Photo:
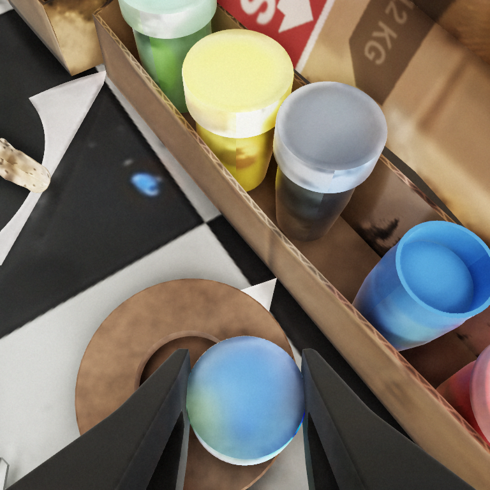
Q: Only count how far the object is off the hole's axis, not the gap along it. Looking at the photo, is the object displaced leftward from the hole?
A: No
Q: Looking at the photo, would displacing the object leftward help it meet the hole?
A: Yes
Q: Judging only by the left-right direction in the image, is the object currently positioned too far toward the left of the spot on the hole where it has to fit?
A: No
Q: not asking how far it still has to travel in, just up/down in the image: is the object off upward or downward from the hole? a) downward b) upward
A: a
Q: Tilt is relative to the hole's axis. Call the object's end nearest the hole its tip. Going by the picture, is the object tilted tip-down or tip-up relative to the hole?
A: tip-down
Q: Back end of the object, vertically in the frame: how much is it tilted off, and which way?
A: 6°, up
